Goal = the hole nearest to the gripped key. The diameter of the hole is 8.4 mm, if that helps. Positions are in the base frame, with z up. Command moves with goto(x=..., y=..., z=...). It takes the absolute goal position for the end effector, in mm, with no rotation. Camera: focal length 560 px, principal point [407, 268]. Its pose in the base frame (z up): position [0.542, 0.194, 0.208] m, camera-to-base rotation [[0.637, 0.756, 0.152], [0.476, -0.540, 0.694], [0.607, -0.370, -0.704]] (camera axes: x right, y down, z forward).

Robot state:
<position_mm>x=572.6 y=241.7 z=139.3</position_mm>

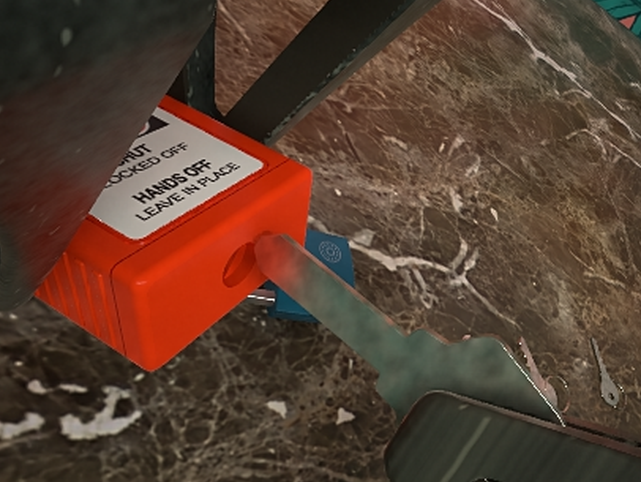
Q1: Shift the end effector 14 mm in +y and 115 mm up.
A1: goto(x=572.6, y=255.7, z=254.3)

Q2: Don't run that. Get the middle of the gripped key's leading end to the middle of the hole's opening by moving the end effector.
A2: goto(x=573.5, y=238.4, z=135.4)
